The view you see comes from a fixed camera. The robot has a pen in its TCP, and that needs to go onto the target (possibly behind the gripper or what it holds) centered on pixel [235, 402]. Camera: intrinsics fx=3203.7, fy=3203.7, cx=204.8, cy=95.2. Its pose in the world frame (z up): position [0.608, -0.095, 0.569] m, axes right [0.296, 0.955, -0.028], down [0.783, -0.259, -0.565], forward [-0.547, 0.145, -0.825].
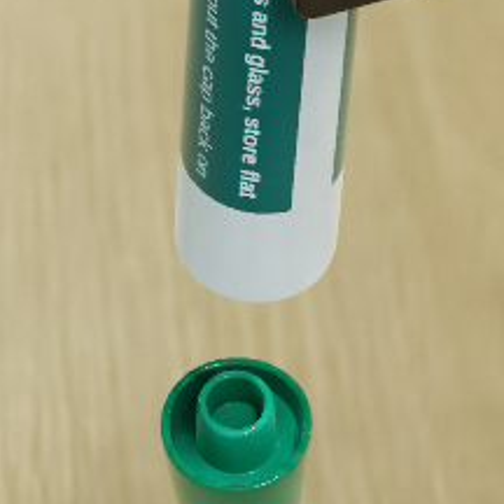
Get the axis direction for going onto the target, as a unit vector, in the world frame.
[0.00, 0.00, -1.00]
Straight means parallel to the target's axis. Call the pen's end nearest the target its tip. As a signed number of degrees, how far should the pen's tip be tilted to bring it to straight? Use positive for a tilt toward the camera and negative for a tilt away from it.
-1.7°
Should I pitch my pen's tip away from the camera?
Yes.
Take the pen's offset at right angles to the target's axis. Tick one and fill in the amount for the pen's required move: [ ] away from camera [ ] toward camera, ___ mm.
Toward camera, 1.1 mm
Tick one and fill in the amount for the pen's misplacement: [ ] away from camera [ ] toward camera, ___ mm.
Away from camera, 1.1 mm
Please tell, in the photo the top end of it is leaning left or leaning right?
right
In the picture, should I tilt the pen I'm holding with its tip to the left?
No
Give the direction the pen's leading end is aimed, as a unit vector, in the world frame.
[0.01, -0.07, -1.00]
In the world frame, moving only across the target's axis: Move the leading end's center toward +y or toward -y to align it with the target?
-y
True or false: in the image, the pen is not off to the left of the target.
True
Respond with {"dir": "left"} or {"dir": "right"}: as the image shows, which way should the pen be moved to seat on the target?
{"dir": "left"}
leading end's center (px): x=255, y=236
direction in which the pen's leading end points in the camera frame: [-0.03, 0.59, 0.81]
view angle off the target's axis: 29.0°
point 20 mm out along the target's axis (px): x=231, y=318
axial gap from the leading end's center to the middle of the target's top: 36.0 mm
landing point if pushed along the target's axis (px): x=259, y=393
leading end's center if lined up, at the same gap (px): x=228, y=246
